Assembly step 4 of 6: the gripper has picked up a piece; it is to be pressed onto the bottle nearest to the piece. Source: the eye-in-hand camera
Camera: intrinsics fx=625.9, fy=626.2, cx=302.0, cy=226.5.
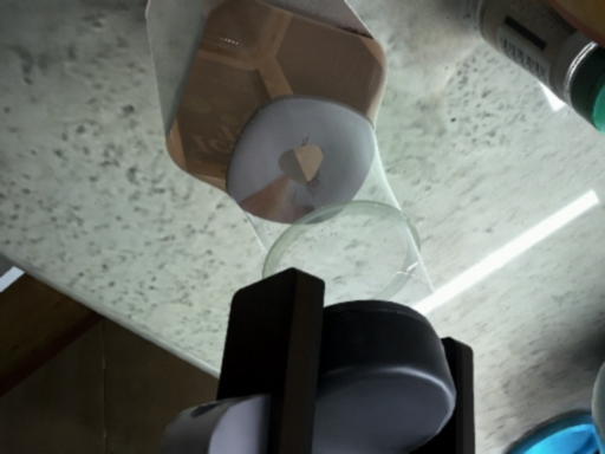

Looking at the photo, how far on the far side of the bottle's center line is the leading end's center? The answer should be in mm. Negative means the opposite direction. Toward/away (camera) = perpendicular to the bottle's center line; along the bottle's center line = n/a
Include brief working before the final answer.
Leading end at [347, 359], bottle at [371, 324]
Gap along the axis ≈ 3.9 mm
Pushed straight on, it lands at [342, 345]
Its miss has a component of 7.8 px to the far side
Scale that way ≈ 2.75 px/mm
Offset = 7.8 / 2.75 = 2.8 mm
So: 2.8
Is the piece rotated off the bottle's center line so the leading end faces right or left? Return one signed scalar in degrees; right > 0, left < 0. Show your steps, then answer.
Leading end at [347, 359]
10 mm back along its center line: [357, 399]
If it were straight, that would be at [361, 397]
The difference has a component of 4.7 px left
At about 4.89 px/mm, that's 4.7 / 4.89 = 1.0 mm
Its tail end leans asin(1.0 / 10) = 6° that way, so its leading end points right
So: 6
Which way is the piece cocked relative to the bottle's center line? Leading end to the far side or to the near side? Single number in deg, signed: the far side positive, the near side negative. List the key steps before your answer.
If it were straight, the piece would be seen about 55° from end-on
It's seen about 56° from end-on
Its tail end leans 56 - 55 = 1° to the far side, so its leading end points to the near side
So: -1
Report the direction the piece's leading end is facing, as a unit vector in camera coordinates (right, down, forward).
[-0.16, -0.67, 0.72]
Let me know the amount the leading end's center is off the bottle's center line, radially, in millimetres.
8.2
